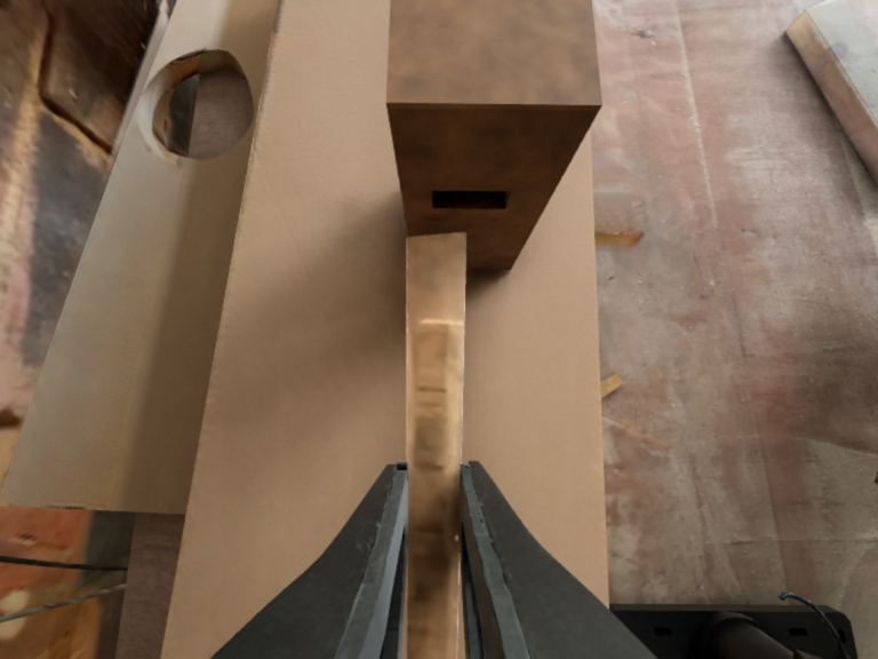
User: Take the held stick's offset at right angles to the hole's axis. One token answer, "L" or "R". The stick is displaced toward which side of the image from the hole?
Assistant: L
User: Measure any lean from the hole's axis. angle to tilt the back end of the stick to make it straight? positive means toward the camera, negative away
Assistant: +6.2°
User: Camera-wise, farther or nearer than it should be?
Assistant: Farther
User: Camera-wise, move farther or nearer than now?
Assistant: Nearer
